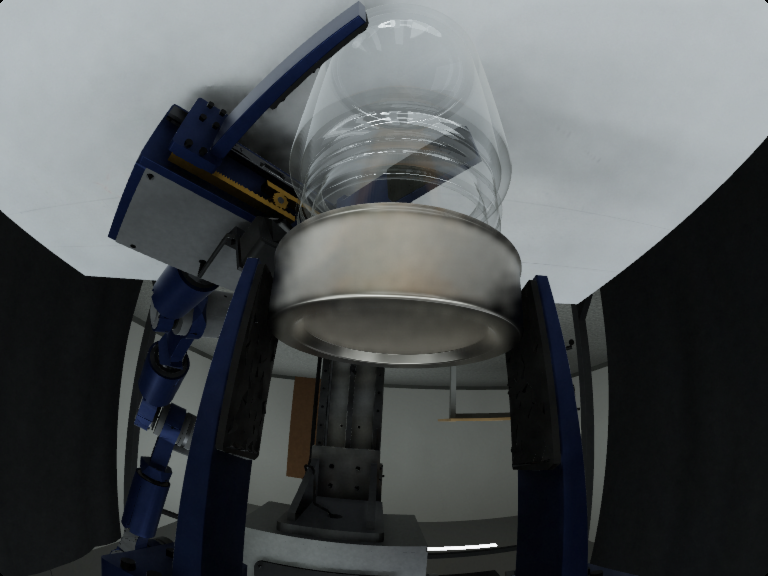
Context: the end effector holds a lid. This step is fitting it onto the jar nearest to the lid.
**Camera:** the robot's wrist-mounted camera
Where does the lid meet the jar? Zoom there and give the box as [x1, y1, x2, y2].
[110, 20, 520, 430]
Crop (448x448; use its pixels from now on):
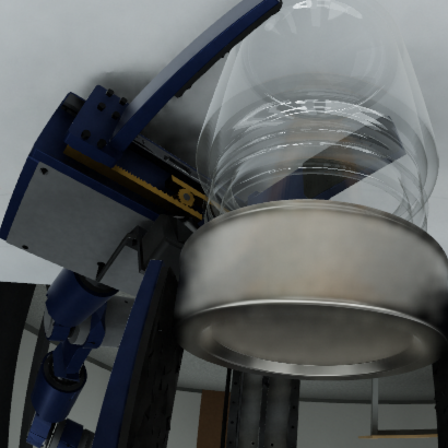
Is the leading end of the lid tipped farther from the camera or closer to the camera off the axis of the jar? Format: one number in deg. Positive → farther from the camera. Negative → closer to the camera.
1
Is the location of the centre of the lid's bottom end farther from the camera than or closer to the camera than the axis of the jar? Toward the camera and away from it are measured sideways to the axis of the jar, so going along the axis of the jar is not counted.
Farther
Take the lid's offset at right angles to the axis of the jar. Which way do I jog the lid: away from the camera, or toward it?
toward
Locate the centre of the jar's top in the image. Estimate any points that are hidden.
(314, 243)
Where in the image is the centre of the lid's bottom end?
(314, 282)
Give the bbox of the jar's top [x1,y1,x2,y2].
[204, 165, 426, 288]
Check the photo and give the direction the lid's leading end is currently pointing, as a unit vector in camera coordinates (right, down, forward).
[0.06, -0.91, 0.41]
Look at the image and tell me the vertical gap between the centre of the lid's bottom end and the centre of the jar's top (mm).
9
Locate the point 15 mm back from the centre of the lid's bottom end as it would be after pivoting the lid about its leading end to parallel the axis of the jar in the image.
(311, 335)
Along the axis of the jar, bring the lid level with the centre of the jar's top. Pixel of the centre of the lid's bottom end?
(315, 254)
